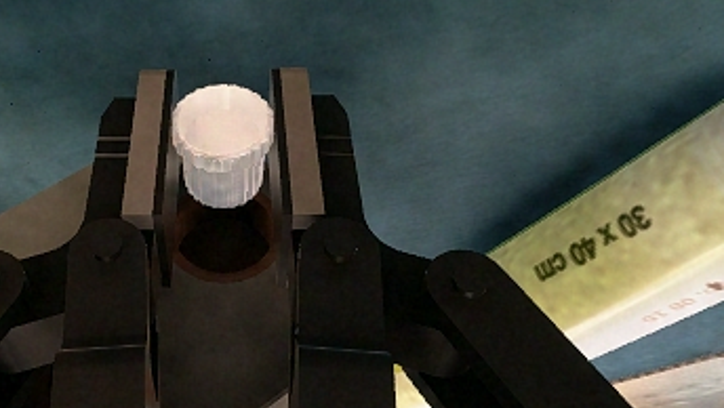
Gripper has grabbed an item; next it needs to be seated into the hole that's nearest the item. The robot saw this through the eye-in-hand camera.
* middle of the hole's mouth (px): (223, 230)
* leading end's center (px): (223, 178)
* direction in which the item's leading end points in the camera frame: [0.05, 0.61, 0.79]
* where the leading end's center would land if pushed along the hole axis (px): (223, 211)
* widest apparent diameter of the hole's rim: 100 px
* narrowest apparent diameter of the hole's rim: 82 px
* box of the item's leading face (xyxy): [184, 149, 262, 210]
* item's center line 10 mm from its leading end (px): (222, 146)
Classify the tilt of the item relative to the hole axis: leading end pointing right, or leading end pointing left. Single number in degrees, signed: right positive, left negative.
0
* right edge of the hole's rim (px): (274, 229)
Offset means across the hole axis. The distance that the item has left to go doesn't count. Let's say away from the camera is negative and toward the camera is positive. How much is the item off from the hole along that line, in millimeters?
-5 mm
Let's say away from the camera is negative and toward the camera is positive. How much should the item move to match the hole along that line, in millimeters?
+5 mm
